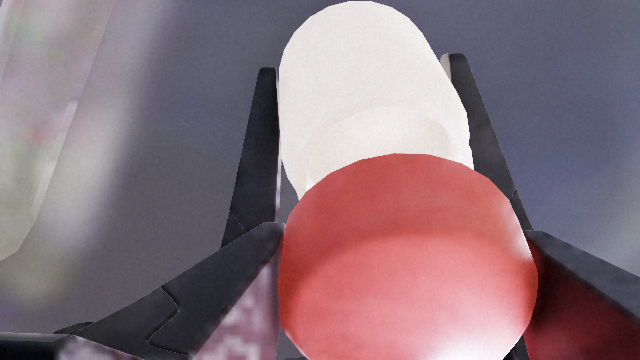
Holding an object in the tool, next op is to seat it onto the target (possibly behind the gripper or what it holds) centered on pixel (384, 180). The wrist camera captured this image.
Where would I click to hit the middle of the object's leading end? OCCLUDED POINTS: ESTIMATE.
(399, 254)
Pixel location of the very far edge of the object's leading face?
(422, 334)
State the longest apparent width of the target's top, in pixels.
181 px
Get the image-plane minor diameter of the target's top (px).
154 px
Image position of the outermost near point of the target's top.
(363, 99)
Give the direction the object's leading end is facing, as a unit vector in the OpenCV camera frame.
[0.03, -0.56, 0.83]
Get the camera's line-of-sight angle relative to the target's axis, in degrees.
30 degrees
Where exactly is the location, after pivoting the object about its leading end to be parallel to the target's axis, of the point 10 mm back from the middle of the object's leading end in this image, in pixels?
(409, 290)
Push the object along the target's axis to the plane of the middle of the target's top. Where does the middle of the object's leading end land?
(388, 213)
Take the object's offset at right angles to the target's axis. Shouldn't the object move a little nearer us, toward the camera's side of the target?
Yes
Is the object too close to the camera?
No.
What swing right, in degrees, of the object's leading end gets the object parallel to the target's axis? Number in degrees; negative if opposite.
-6
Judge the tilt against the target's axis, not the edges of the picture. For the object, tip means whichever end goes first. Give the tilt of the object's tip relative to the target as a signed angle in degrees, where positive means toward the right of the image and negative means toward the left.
+6°
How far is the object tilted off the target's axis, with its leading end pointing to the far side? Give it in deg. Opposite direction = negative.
-4
